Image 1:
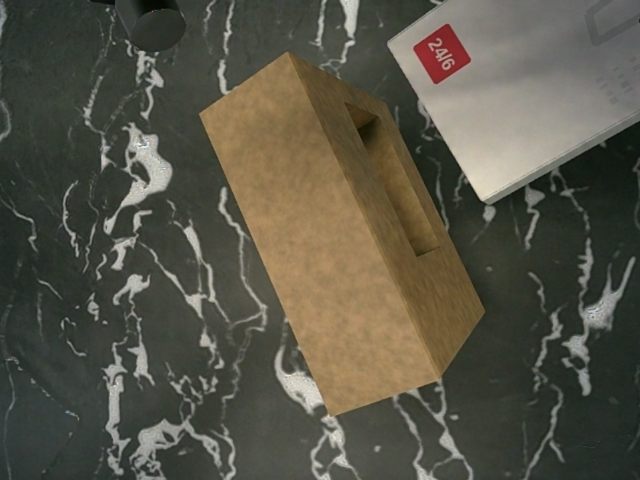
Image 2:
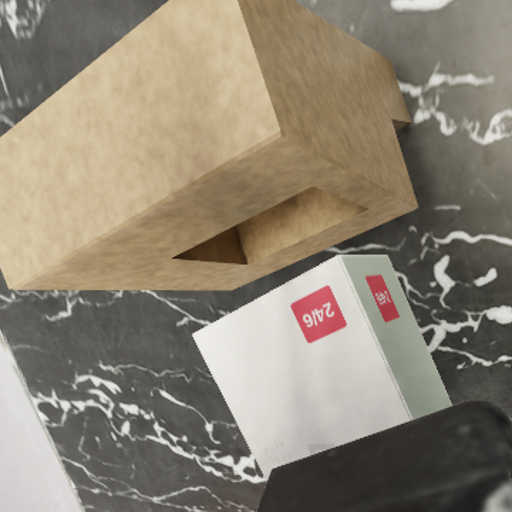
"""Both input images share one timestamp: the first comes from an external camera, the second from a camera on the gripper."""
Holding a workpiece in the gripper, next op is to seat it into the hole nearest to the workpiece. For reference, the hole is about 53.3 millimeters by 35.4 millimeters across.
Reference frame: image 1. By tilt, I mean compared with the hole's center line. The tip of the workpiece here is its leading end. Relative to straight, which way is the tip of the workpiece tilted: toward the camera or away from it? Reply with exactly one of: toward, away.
toward
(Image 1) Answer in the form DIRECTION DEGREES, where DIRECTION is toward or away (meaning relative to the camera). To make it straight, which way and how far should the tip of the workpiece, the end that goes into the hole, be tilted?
away 5
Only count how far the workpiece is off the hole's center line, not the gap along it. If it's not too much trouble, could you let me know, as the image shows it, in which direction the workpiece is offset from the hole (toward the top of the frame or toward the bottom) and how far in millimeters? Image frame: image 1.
Toward the top of the frame, 7 mm
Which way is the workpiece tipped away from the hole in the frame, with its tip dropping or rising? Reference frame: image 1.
dropping
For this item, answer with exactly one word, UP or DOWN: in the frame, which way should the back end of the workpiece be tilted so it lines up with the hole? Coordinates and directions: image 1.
DOWN
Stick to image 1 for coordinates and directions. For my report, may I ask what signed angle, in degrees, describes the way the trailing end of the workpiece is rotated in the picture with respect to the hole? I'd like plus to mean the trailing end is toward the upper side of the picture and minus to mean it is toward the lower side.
+4°
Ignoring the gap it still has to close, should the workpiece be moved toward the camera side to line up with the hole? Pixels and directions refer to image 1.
No
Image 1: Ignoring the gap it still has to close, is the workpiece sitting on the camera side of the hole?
Yes
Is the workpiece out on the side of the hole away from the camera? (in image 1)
No
